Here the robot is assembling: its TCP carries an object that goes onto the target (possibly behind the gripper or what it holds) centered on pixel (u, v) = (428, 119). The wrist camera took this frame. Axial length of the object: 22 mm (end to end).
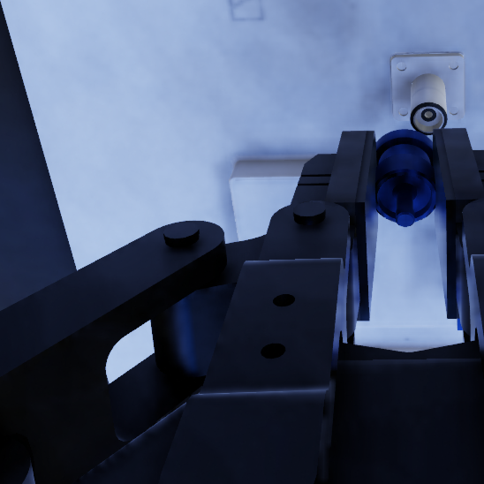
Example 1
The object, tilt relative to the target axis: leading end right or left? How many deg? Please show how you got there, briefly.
Leading end at [404, 156]
20 mm back along its center line: [404, 212]
If it were straight, that would be at [402, 210]
The difference has a component of 2.2 px right
At about 5.05 px/mm, that's 2.2 / 5.05 = 0.4 mm
Its rear end leans asin(0.4 / 20) = 1° that way, so its leading end points left
Answer: 1° left

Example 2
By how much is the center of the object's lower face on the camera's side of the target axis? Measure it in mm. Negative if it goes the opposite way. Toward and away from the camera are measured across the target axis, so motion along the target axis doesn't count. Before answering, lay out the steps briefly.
Leading end at [404, 156], target at [428, 119]
Gap along the axis ≈ 5.5 mm
Pushed straight on, it lands at [404, 143]
Its miss has a component of 23.5 px away from the camera
Scale that way ≈ 3.81 px/mm
Offset = 23.5 / 3.81 = 6.2 mm
Answer: -6.2

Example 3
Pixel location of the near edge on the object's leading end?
[404, 127]

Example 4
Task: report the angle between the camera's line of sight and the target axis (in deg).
30

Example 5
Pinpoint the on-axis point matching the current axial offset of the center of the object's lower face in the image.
[429, 132]
